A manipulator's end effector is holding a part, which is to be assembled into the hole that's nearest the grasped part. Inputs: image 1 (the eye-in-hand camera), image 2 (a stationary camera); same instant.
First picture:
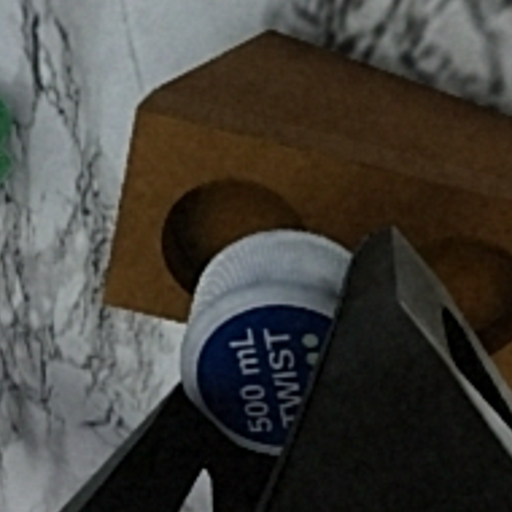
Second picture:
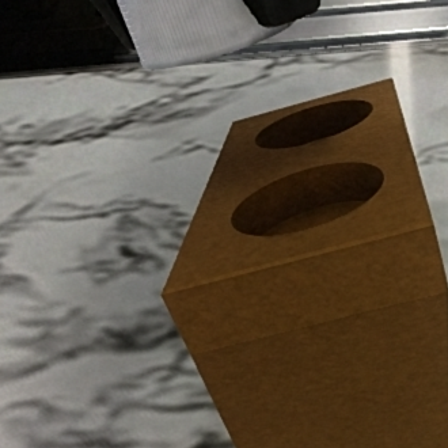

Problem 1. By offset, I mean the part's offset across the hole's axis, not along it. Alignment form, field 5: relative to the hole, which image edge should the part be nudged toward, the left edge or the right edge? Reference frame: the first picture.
Left edge
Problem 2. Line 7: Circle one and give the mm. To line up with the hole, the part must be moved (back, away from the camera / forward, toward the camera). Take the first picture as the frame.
Back, away from the camera, 7.2 mm
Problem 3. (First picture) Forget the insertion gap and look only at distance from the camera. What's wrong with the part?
Too close to the camera.
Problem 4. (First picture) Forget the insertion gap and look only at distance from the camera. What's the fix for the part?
Move it away from the camera.
